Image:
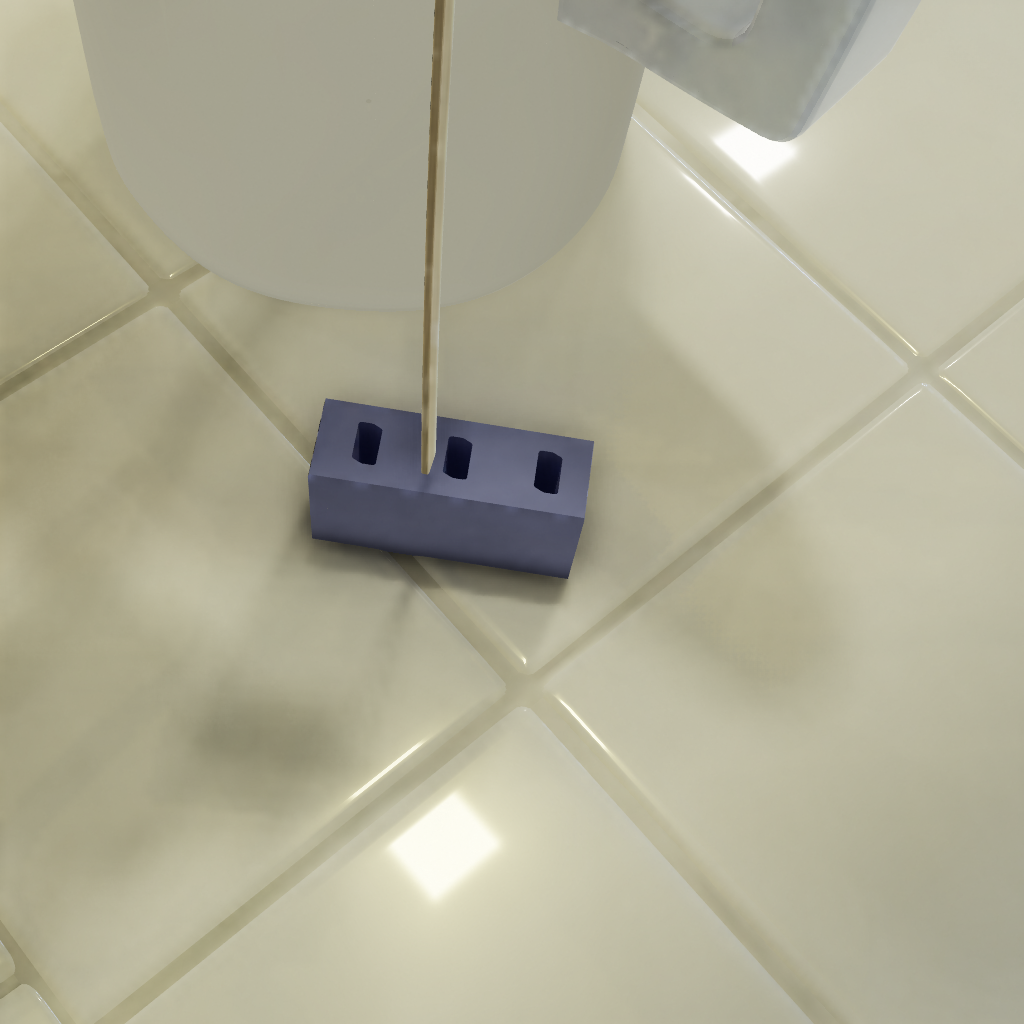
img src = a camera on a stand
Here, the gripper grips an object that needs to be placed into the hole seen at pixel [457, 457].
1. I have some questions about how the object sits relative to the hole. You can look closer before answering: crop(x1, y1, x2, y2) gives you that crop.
crop(320, 330, 540, 550)
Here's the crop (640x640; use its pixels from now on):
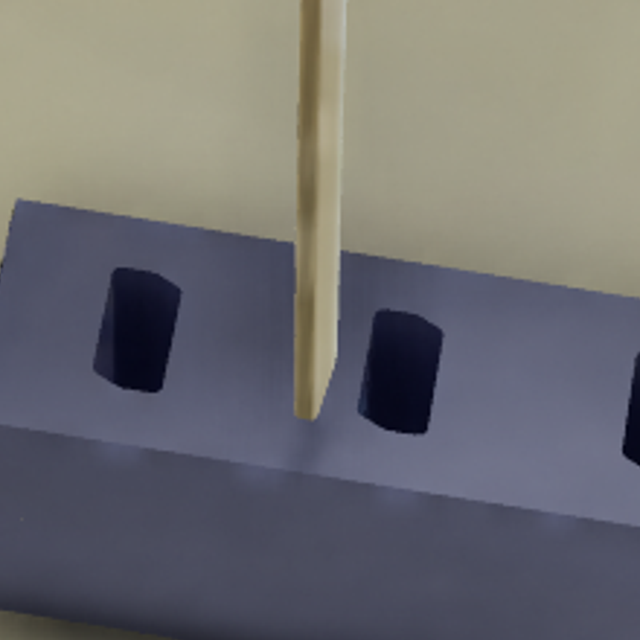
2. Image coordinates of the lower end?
[315, 386]
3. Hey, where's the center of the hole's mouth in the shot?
[401, 371]
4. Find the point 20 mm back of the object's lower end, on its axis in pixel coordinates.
[325, 207]
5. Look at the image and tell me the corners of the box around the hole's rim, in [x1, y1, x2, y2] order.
[358, 309, 443, 435]
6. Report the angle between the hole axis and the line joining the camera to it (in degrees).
29.2 deg
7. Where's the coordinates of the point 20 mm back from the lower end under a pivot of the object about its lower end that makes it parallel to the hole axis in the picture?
[328, 213]
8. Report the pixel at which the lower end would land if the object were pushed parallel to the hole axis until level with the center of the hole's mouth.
[312, 432]
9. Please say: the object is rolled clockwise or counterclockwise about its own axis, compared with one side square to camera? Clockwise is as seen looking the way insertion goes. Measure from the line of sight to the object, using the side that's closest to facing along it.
Clockwise
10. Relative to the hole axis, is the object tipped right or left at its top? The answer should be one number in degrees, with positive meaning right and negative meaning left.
-0.6
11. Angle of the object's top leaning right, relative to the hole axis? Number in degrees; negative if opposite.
-0.6
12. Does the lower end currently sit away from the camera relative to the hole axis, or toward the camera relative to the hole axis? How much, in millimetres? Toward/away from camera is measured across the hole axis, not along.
Toward, 4.8 mm
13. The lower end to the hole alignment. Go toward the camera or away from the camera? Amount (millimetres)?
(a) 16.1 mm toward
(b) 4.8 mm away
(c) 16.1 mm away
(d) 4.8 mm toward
b
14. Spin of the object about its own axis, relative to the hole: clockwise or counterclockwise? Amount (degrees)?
Clockwise, 7.1 deg
